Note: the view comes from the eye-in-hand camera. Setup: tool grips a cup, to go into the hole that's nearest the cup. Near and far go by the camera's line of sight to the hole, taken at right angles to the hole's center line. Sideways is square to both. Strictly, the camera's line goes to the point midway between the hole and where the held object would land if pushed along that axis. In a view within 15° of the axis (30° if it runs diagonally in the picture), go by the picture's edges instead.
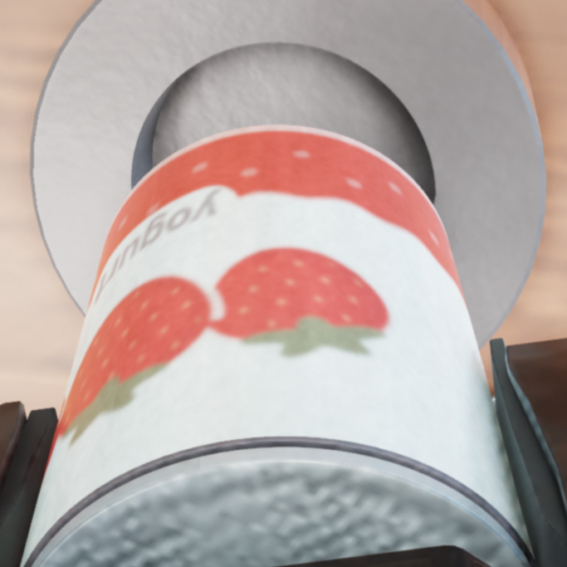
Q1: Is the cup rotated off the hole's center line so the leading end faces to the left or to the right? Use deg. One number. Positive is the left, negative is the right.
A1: 12

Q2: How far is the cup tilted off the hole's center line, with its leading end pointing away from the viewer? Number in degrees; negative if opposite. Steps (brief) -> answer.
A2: Leading end at (277, 280)
30 mm back along its center line: (279, 430)
If it were straight, that would be at (232, 392)
The difference has a component of 20.0 px away from the viewer
At about 8.34 px/mm, that's 20.0 / 8.34 = 2.4 mm
Its back end leans asin(2.4 / 30) = 5° that way, so its leading end points toward the viewer
Final answer: -5

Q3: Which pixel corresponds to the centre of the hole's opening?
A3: (281, 194)

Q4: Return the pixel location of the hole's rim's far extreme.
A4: (225, 320)

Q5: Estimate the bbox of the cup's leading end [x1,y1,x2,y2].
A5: [101, 121, 451, 418]

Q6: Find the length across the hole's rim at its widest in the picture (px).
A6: 308 px

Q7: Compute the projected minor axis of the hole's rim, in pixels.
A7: 287 px

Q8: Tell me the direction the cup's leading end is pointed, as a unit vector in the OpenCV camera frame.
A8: [-0.04, -0.48, 0.88]

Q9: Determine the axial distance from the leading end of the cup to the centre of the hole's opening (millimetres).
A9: 32.8 mm

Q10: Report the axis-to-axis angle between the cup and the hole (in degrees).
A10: 13 degrees
